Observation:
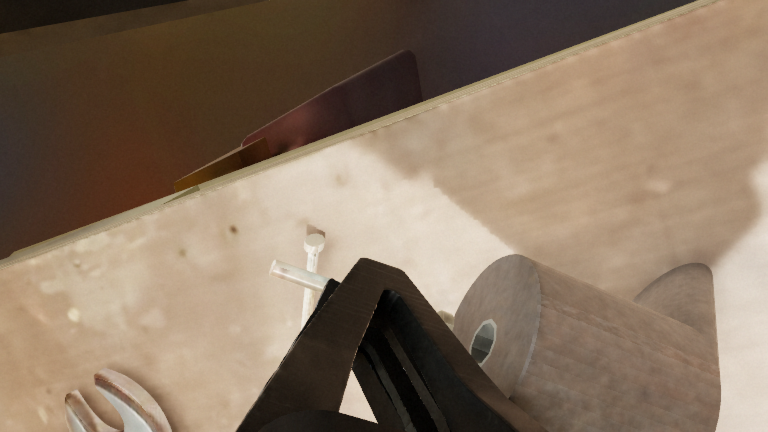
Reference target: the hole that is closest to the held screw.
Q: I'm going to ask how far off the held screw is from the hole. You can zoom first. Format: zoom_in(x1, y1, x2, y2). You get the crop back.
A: zoom_in(390, 300, 510, 420)
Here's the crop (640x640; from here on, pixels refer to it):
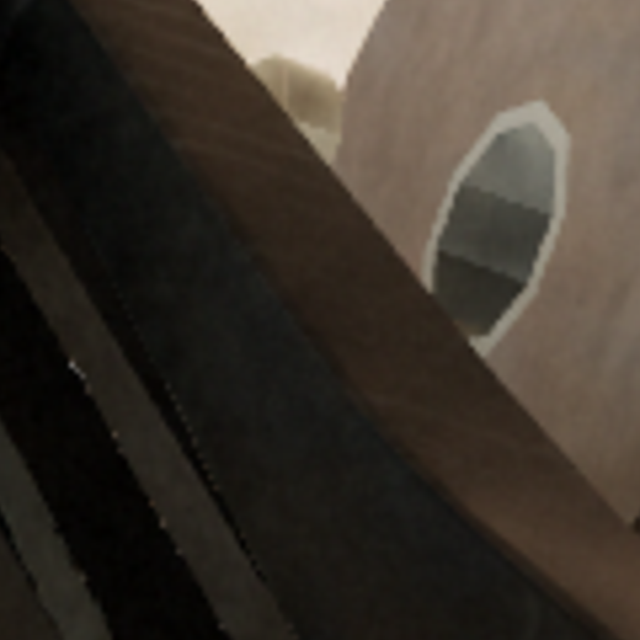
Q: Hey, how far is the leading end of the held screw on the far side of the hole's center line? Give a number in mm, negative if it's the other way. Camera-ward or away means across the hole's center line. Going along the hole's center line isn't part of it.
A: -5.7
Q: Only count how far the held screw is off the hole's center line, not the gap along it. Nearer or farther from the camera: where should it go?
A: farther
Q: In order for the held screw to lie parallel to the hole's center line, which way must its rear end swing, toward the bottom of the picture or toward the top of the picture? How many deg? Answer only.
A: Up, 2 deg
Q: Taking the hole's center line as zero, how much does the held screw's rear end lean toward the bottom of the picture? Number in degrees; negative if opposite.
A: 2
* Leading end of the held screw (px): (308, 151)
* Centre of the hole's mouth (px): (492, 232)
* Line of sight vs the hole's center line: 65 deg
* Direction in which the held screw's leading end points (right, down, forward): [0.91, 0.35, 0.25]
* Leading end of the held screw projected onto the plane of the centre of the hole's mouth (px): (551, 244)
